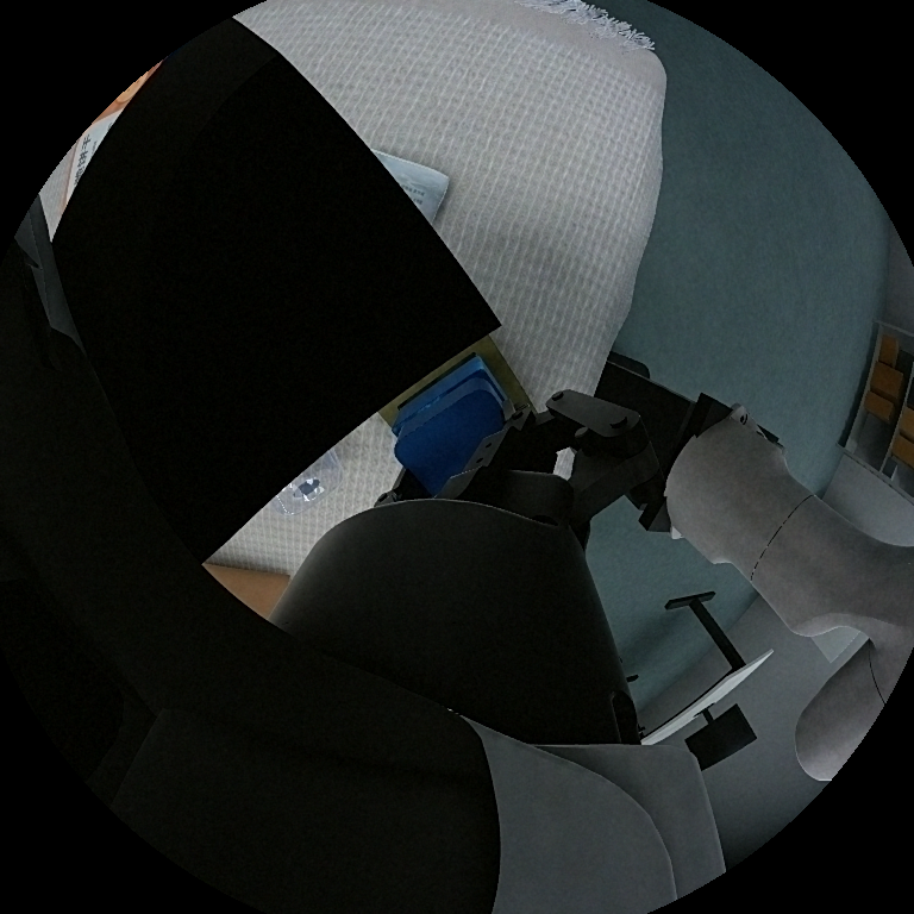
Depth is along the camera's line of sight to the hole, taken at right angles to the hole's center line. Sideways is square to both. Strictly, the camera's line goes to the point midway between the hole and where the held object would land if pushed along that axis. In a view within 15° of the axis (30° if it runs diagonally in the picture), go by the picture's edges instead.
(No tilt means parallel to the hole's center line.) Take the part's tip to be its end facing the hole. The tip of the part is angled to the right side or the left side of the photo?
It is angled to the right side.
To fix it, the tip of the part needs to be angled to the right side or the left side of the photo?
It needs to be angled to the left side.
